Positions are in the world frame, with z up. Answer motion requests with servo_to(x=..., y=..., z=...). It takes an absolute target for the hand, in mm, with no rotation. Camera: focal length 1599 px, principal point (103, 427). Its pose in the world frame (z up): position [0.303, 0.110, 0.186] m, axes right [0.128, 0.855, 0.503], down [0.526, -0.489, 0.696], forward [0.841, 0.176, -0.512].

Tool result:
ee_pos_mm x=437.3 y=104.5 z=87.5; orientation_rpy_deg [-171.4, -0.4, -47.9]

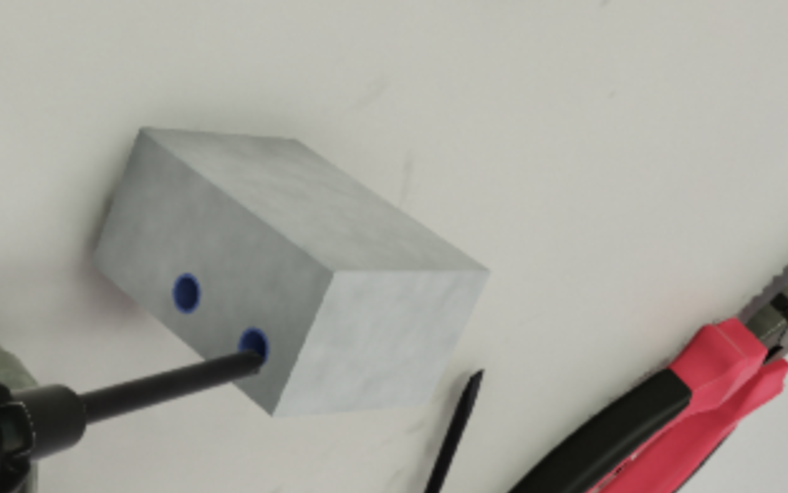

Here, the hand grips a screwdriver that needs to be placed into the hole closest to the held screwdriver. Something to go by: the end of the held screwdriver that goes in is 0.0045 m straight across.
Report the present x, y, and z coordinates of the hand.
x=437.3 y=104.5 z=87.5
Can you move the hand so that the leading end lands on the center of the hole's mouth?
servo_to(x=441.8, y=106.3, z=82.1)
